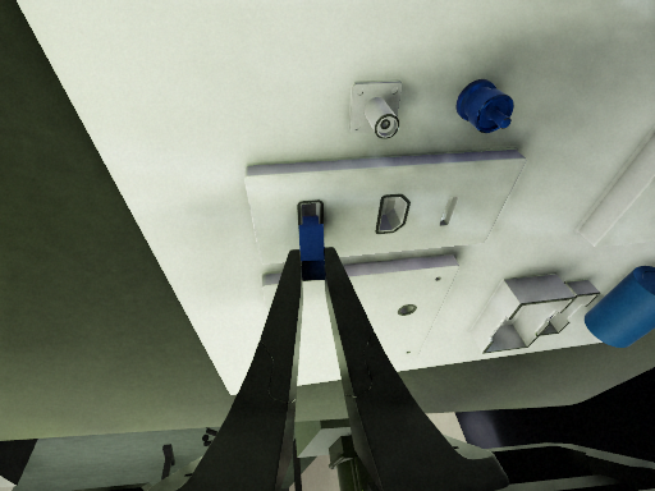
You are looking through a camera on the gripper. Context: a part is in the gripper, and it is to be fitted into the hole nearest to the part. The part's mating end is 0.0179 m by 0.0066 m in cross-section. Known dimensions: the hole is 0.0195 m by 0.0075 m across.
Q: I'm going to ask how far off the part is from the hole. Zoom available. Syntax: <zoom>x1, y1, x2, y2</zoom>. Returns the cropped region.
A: <zoom>260, 160, 390, 290</zoom>
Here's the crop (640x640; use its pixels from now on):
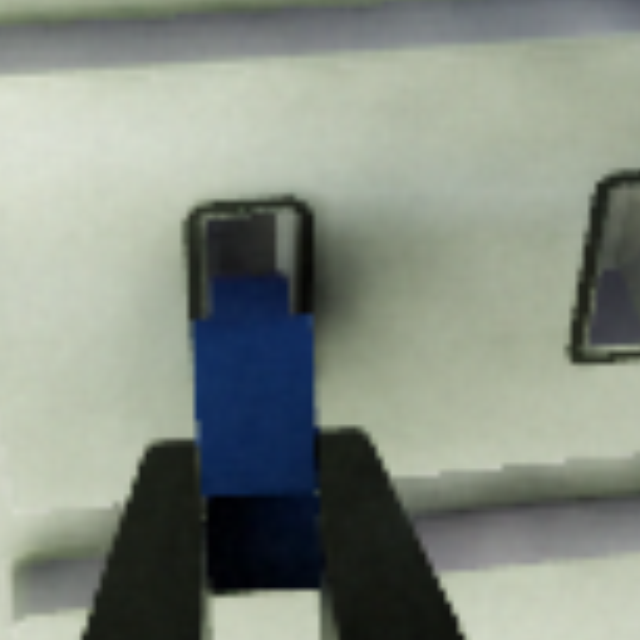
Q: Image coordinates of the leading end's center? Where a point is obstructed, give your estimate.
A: (251, 361)
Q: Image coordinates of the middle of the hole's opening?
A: (251, 304)
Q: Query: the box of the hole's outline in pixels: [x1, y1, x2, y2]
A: [203, 213, 293, 388]
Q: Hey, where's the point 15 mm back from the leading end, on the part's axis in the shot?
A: (256, 460)
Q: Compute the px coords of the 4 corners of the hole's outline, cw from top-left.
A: (203, 220), (292, 213), (293, 381), (213, 388)
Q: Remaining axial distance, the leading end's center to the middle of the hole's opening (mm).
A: 3.7 mm
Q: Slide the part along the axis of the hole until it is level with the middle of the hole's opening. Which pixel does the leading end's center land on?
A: (247, 335)
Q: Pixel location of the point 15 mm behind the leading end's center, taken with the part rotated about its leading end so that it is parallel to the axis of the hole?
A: (271, 483)
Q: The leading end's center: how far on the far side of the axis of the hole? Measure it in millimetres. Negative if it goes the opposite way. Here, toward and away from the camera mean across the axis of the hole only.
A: 3.5
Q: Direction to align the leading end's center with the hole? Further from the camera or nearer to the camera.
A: nearer
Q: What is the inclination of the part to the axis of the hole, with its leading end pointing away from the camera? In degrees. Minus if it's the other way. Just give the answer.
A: 10.5
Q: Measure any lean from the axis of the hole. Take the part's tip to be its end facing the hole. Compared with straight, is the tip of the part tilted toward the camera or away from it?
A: The tip is tilted 10.5° away from the camera.
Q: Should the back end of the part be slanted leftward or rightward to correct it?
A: It should be slanted rightward.
